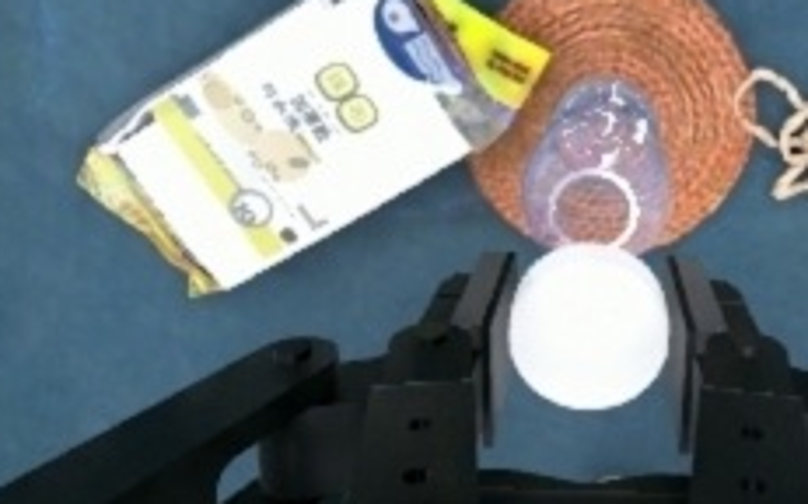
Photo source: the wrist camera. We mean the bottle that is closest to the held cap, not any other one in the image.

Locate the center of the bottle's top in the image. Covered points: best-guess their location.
[592, 212]
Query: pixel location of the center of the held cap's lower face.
[589, 315]
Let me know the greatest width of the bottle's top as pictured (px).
93
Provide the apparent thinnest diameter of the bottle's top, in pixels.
87
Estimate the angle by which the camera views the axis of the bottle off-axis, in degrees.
18
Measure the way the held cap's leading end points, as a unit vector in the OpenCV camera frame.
[0.01, -0.26, 0.97]
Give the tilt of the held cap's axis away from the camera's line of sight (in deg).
25
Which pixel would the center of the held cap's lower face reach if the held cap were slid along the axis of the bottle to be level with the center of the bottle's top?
[602, 184]
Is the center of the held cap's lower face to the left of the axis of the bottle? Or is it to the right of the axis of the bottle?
Right
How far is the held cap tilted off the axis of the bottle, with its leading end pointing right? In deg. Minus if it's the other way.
-2
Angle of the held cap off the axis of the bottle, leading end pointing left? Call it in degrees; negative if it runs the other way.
2
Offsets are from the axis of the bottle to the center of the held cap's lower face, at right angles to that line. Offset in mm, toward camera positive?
10.1 mm
